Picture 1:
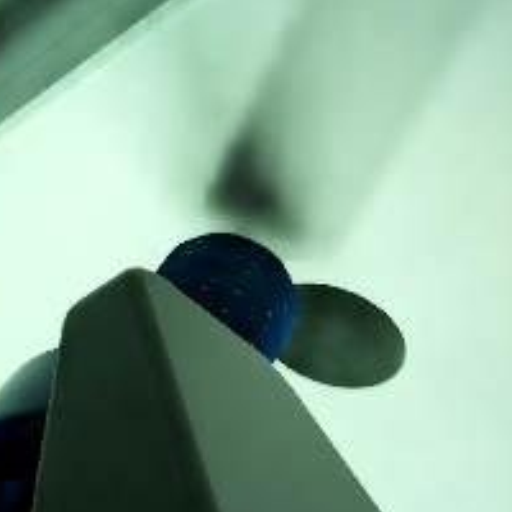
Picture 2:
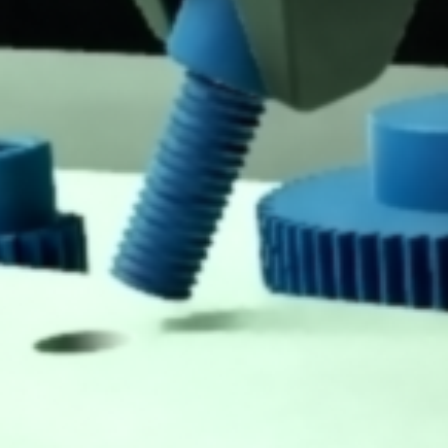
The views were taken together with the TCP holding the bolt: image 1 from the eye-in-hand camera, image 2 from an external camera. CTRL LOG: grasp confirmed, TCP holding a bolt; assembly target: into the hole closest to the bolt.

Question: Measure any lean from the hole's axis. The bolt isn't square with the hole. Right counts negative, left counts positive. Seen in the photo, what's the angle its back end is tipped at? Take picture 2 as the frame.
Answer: -25°
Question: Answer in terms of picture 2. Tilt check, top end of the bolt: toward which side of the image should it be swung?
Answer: Left
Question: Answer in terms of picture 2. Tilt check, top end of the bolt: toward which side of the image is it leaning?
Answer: Right
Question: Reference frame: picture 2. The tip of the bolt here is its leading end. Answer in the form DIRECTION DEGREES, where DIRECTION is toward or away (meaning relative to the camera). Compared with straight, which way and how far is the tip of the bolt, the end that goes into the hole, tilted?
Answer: away 3
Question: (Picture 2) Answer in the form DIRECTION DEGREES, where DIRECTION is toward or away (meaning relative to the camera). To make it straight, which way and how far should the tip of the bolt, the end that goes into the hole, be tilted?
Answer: toward 3
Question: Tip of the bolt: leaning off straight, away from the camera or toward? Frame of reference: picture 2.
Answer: Away
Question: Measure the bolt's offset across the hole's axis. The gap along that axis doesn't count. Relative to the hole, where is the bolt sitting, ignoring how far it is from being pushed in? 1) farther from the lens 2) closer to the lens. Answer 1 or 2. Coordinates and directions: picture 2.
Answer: 1
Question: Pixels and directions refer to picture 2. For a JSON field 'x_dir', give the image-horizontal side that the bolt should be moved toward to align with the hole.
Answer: left
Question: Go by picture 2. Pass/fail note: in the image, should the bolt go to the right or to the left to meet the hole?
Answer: To the left
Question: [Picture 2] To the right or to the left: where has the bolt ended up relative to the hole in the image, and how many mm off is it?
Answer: To the right, 6 mm
